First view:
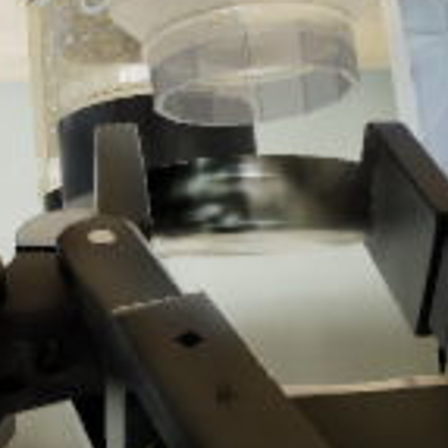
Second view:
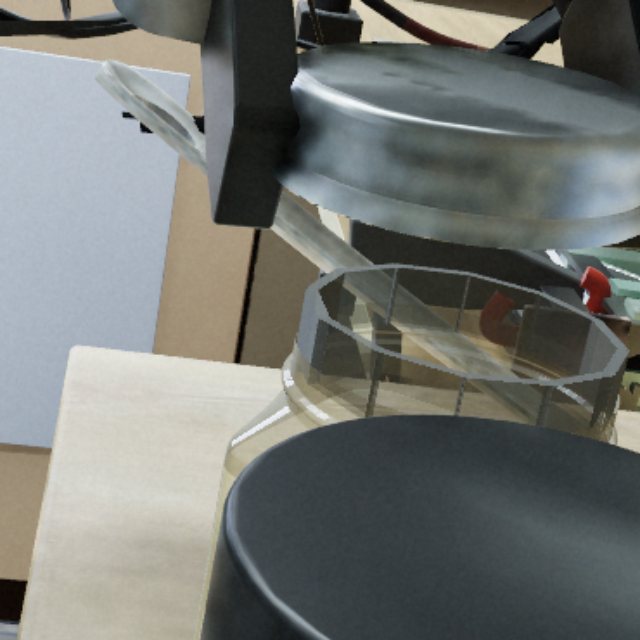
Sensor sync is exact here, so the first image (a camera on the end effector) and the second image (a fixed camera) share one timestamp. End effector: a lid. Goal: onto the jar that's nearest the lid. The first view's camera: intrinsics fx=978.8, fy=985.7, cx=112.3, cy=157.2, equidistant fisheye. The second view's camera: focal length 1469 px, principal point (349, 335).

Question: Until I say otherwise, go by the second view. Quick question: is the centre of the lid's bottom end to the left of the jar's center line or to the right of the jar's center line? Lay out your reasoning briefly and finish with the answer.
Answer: Leading end at (459, 183), jar at (466, 318)
Gap along the axis ≈ 15.4 mm
Pushed straight on, it lands at (433, 309)
Its miss has a component of 34.3 px left
Scale that way ≈ 8.53 px/mm
Offset = 34.3 / 8.53 = 4.0 mm
=> left
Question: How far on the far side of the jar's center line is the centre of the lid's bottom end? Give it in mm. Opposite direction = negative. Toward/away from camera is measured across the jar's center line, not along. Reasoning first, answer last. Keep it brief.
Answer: The second view: leading end at (459, 183), jar at (466, 318)
The first view: leading end at (249, 179), jar at (256, 97)
Let g be the gap along the axis, d the offset away from the second view's camera, and s the offset to the right in the second view
s ≈ -4.0 mm
In the second view it looks 14.9 mm out along the axis: 0.95 g + 0.31 d = 14.9
In the first view it looks 14.1 mm out along the axis: 0.96 g - 0.23 d + 0.14 s = 14.1
Solving: g = 15.4 mm, d = 0.7 mm
=> 0.7
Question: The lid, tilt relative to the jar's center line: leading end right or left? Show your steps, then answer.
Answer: Leading end at (459, 183)
10 mm back along its center line: (472, 98)
If it were straight, that would be at (476, 98)
The difference has a component of 3.8 px left
At about 8.95 px/mm, that's 3.8 / 8.95 = 0.4 mm
Its back end leans asin(0.4 / 10) = 2° that way, so its leading end points right
=> right
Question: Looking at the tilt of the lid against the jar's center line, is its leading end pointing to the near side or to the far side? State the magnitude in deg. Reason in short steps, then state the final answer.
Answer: Leading end at (459, 183)
10 mm back along its center line: (472, 98)
If it were straight, that would be at (476, 98)
The difference has a component of 0.8 px to the near side
At about 1.56 px/mm, that's 0.8 / 1.56 = 0.5 mm
Its back end leans asin(0.5 / 10) = 3° that way, so its leading end points to the far side
=> 3 degrees to the far side
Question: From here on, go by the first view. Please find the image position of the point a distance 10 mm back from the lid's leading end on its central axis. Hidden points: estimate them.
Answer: (251, 235)
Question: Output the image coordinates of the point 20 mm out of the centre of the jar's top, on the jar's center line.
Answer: (268, 205)
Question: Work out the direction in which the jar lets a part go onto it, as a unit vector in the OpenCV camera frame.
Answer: [-0.08, -0.97, 0.22]
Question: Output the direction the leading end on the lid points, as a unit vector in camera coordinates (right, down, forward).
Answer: [-0.02, -0.98, 0.20]
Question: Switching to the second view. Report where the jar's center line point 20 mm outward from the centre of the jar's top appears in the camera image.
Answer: (501, 153)
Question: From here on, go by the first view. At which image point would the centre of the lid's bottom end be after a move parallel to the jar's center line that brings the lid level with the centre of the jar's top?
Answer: (239, 95)
